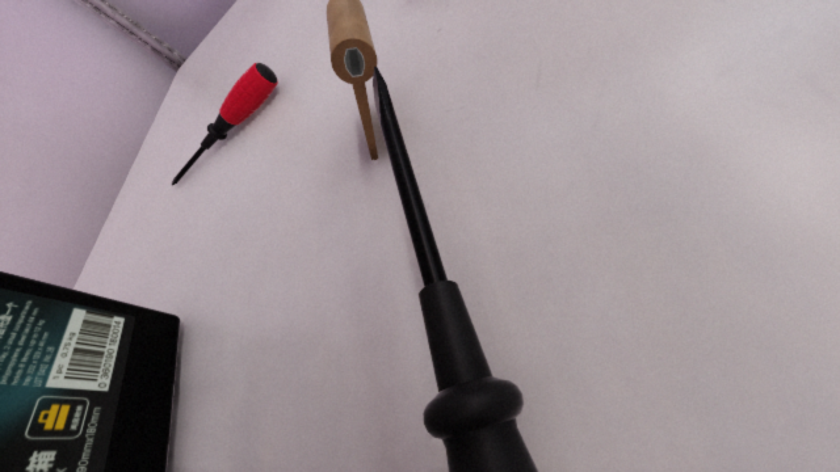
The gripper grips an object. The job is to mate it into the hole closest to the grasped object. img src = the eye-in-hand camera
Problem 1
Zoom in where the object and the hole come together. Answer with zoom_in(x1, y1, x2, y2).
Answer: zoom_in(300, 0, 480, 180)
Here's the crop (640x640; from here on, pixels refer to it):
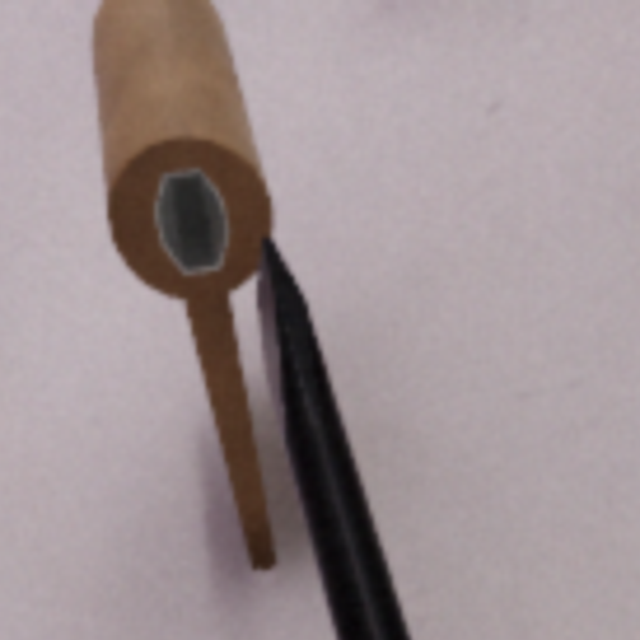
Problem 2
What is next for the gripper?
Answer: Swing the object's back end 6 deg toward the camera, pivoting on its leading end. Shift the object 5.4 mm left and 8.7 mm away from the camera. Then slide it straight in.
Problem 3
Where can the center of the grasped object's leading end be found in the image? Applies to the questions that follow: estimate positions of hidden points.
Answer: [263, 265]
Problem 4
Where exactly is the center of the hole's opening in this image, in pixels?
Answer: [192, 223]
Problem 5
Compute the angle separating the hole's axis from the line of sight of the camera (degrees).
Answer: 25 deg
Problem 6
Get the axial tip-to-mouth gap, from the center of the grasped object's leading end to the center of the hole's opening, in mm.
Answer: 27.3 mm
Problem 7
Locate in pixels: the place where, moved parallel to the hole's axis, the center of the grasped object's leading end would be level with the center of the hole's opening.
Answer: [228, 120]
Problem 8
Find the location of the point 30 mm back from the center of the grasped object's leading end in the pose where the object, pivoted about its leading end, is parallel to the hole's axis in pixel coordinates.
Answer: [320, 495]
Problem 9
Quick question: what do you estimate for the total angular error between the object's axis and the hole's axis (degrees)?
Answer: 7 deg
